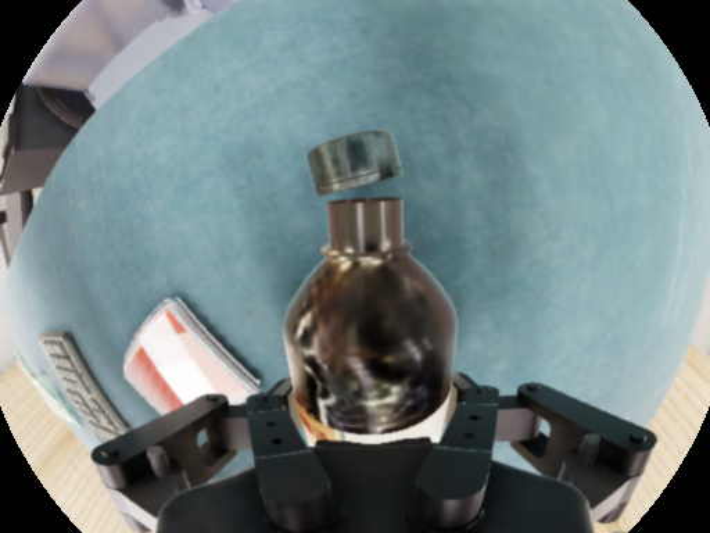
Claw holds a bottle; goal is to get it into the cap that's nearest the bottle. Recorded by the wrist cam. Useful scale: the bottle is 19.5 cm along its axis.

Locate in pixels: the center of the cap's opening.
(359, 185)

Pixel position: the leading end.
(364, 199)

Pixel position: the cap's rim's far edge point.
(359, 185)

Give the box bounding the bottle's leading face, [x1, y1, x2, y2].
[326, 197, 402, 203]

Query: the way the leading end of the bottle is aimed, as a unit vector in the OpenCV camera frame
[-0.06, -0.95, -0.30]

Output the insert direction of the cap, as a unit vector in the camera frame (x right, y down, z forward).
[-0.25, -0.92, -0.29]

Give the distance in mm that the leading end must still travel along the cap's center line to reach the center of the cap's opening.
4.8 mm

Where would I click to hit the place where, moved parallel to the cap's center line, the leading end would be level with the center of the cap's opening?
(360, 185)

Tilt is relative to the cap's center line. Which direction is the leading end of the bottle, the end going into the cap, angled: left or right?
right

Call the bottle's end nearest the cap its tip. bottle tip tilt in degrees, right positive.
11

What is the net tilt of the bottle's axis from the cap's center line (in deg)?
11
